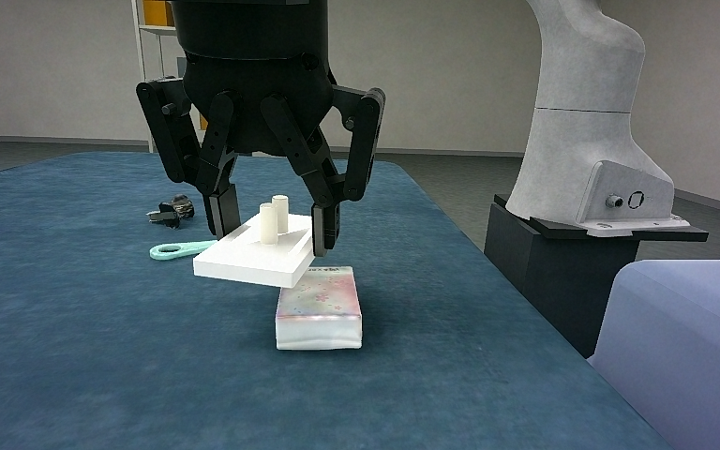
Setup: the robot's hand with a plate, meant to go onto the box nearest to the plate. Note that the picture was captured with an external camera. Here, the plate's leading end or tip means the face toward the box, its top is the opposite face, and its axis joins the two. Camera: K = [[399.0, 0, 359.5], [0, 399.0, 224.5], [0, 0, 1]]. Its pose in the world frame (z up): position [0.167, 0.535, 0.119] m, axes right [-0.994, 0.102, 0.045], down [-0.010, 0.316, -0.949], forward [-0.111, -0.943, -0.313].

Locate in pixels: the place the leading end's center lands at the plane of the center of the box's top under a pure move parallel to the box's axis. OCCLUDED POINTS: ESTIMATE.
(275,283)
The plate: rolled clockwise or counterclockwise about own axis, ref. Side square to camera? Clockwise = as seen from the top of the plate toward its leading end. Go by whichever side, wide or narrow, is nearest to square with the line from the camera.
Clockwise
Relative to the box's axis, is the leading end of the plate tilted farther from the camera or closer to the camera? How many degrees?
1° farther
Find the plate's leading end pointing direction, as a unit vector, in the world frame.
[0.01, -0.01, -1.00]
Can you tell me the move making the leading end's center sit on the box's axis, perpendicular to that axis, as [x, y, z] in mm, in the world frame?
[-29.5, 7.5, 0.0]
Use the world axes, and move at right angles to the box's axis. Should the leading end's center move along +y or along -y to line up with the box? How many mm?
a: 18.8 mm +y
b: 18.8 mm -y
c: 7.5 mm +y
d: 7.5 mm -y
c
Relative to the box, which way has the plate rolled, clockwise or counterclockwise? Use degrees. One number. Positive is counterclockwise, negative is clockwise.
-16
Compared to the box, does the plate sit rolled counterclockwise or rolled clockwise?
Clockwise
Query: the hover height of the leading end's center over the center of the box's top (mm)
24.8
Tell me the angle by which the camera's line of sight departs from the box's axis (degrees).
63
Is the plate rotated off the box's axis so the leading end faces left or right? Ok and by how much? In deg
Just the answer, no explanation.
1° left
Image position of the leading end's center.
(274,249)
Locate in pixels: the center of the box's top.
(318,287)
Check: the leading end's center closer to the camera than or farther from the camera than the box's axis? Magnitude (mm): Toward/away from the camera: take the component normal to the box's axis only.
9.0 mm farther
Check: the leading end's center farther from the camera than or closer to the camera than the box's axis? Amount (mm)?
9.0 mm farther
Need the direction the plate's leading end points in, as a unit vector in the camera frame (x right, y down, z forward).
[-0.06, 0.95, 0.32]
